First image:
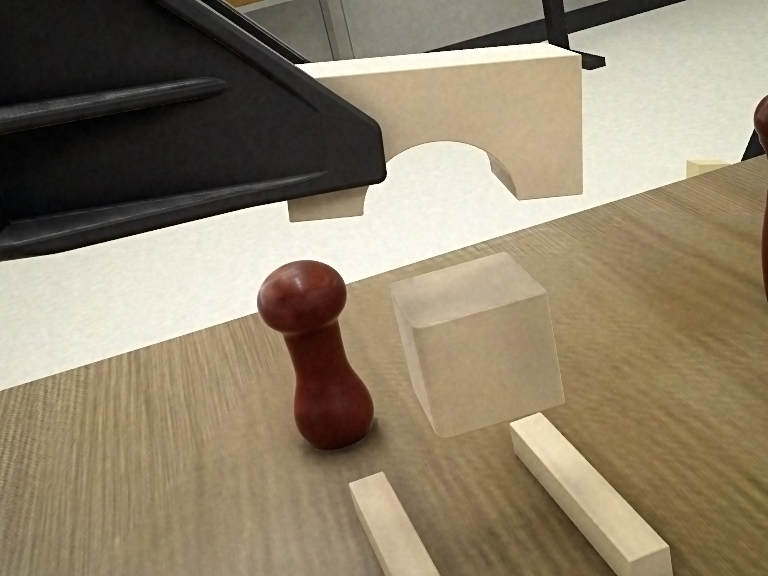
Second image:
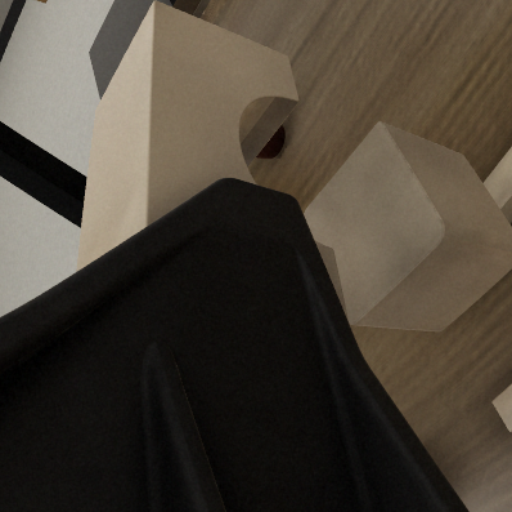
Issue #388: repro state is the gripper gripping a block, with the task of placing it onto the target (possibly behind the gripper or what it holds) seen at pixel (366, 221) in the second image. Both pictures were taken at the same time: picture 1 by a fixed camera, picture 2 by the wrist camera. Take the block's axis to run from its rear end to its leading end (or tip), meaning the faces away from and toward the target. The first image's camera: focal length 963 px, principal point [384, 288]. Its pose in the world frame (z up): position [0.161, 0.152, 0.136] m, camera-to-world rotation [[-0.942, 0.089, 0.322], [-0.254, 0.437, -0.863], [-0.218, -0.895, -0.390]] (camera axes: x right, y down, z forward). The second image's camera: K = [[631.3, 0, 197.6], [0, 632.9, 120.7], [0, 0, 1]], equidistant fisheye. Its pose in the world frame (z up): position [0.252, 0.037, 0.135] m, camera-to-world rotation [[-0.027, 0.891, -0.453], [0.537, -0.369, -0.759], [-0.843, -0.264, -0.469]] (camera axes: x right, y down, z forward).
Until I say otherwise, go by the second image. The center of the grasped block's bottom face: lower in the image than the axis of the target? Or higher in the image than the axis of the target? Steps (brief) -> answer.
Leading end at [269, 223], target at [366, 221]
Gap along the axis ≈ 22.8 mm
Pushed straight on, it lands at [360, 243]
Its miss has a component of 22.0 px down in the image
Scale that way ≈ 5.17 px/mm
Offset = 22.0 / 5.17 = 4.3 mm
Final answer: Lower

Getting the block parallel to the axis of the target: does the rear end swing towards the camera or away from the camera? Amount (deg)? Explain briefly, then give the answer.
Leading end at [269, 223]
20 mm back along its center line: [163, 190]
If it were straight, that would be at [168, 199]
The difference has a component of 8.5 px away from the camera
At about 2.86 px/mm, that's 8.5 / 2.86 = 3.0 mm
Its rear end leans asin(3.0 / 20) = 9° that way, so its leading end points towards the camera
Final answer: 9° towards

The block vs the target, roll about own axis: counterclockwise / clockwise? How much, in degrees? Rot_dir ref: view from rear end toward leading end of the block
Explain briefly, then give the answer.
Across its leading end, its midline runs from [228, 267] to [316, 169]
Matched to the target, that would run from [228, 273] to [315, 163]
So it's rolled about 6° clockwise
Final answer: 6° clockwise

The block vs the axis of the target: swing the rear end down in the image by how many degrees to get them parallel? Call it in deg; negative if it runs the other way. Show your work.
Leading end at [269, 223]
20 mm back along its center line: [163, 190]
If it were straight, that would be at [168, 199]
The difference has a component of 7.8 px up in the image
At about 6.32 px/mm, that's 7.8 / 6.32 = 1.2 mm
Its rear end leans asin(1.2 / 20) = 3° that way, so its leading end points down in the image
Final answer: 3

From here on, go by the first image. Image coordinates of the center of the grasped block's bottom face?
[428, 193]

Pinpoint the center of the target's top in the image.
[463, 286]

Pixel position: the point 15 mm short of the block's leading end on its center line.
[424, 125]

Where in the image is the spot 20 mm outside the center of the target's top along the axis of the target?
[446, 205]

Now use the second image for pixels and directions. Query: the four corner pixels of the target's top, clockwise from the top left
[379, 118], [450, 233], [348, 328], [299, 211]

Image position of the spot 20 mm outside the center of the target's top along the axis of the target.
[287, 202]

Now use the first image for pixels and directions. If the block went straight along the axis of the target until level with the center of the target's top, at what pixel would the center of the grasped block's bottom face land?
[448, 284]
